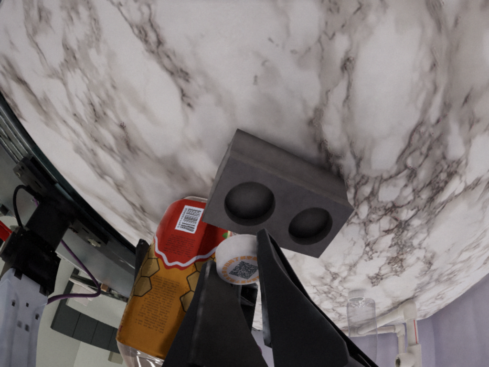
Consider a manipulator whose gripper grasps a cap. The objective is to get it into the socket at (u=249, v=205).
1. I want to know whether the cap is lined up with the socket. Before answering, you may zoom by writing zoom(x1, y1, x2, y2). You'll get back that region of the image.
zoom(170, 140, 320, 290)
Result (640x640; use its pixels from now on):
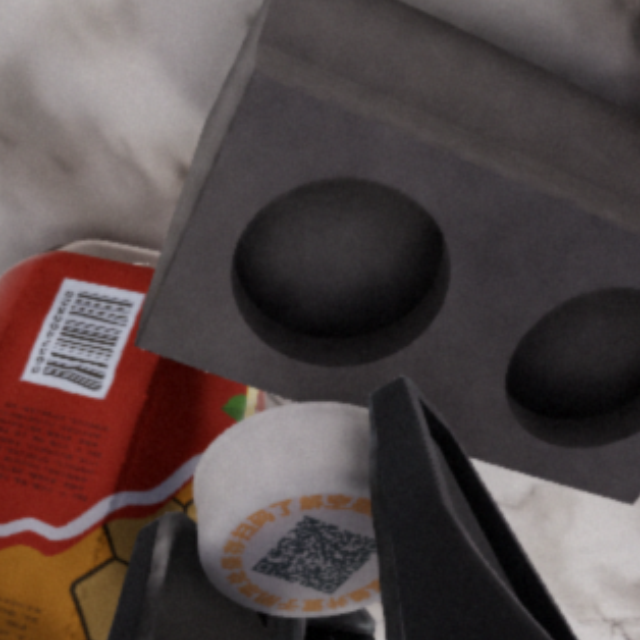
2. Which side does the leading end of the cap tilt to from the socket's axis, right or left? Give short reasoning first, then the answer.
Leading end at x=308, y=483
10 mm back along its center line: x=316, y=540
If it were straight, that would be at x=310, y=536
The difference has a component of 5.1 px right
At about 7.98 px/mm, that's 5.1 / 7.98 = 0.6 mm
Its rear end leans asin(0.6 / 10) = 3° that way, so its leading end points left
So: Left
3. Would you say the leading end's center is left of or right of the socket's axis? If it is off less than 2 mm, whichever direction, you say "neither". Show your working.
Leading end at x=308, y=483, socket at x=341, y=277
Gap along the axis ≈ 23.0 mm
Pushed straight in, it lands at x=305, y=381
Its miss has a component of 42.5 px left
Scale that way ≈ 6.8 px/mm
Offset = 42.5 / 6.8 = 6.2 mm
So: Left
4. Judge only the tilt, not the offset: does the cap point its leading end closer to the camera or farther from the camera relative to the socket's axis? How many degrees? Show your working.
Leading end at x=308, y=483
10 mm back along its center line: x=316, y=540
If it were straight, that would be at x=310, y=536
The difference has a component of 5.4 px farther from the camera
At about 5.43 px/mm, that's 5.4 / 5.43 = 1.0 mm
Its rear end leans asin(1.0 / 10) = 6° that way, so its leading end points closer to the camera
So: Closer, 6°
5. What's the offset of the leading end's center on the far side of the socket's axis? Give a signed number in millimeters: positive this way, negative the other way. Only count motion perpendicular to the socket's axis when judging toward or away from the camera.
17.9
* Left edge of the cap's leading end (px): x=193, y=494
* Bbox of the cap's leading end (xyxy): [192, 399, 422, 553]
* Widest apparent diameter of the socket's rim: 220 px
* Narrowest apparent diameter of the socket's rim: 188 px
